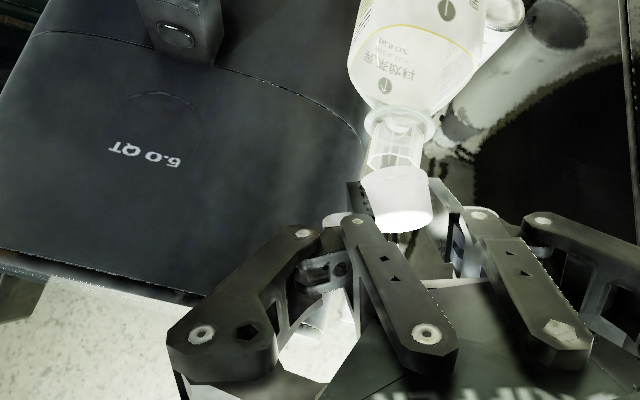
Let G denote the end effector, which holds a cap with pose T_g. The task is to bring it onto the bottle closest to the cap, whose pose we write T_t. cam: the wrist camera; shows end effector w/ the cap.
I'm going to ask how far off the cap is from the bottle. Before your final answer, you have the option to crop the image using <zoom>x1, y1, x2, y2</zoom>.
<zoom>310, 120, 440, 250</zoom>
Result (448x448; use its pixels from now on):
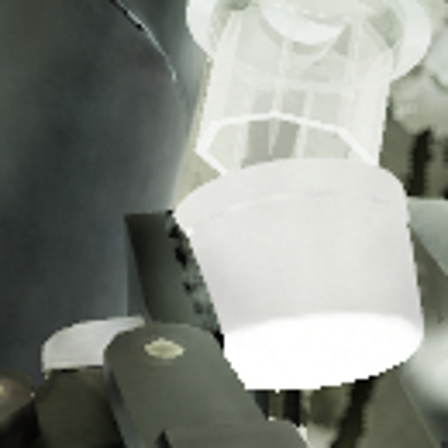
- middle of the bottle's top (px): (284, 157)
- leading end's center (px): (286, 210)
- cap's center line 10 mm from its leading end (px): (296, 282)
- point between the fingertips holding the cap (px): (279, 276)
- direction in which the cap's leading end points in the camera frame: [-0.04, -0.92, 0.39]
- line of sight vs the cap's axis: 65°
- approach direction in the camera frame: [0.22, -0.92, 0.34]
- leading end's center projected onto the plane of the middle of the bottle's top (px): (296, 150)

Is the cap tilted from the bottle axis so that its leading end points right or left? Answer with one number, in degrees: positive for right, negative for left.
-15

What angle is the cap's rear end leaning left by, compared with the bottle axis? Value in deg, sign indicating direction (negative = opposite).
-15

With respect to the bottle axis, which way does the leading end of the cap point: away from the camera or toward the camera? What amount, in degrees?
away, 1°

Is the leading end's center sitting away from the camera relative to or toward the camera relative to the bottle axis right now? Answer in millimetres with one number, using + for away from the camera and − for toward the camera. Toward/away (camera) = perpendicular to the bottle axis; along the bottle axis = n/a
-2.6

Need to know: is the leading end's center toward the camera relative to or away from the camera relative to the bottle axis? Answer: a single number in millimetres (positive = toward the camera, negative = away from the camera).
2.6
